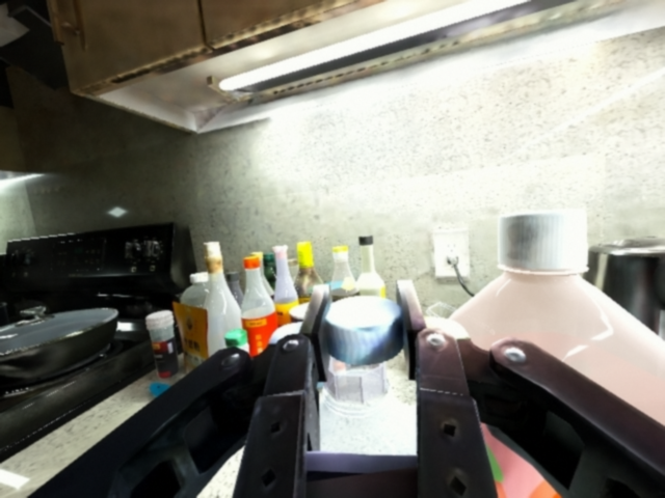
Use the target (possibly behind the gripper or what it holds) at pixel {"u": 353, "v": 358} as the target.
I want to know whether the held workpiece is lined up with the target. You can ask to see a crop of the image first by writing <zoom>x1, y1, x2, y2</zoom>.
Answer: <zoom>260, 270, 410, 420</zoom>
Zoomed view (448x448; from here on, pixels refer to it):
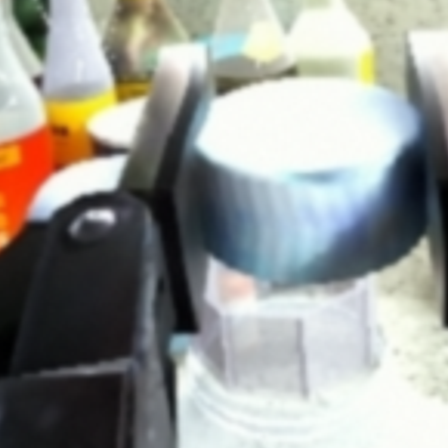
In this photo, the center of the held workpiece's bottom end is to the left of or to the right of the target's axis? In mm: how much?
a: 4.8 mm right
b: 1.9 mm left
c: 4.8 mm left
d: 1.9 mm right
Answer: a
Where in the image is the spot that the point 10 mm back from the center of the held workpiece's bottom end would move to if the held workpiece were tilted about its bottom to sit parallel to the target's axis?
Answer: (303, 145)
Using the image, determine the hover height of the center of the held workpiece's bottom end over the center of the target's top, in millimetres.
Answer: 6.9 mm
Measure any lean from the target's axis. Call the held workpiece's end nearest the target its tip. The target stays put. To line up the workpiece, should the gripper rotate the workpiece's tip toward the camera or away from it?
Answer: Rotate the tip 5° toward the camera.
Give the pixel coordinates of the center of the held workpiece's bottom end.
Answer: (309, 214)
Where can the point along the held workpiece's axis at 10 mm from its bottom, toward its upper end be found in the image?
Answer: (304, 148)
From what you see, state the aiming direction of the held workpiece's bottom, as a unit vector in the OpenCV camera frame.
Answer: [0.09, 0.98, 0.19]
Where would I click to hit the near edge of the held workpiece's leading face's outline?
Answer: (318, 287)
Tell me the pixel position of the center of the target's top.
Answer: (279, 264)
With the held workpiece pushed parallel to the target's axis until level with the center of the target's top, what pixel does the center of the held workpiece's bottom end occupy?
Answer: (313, 261)
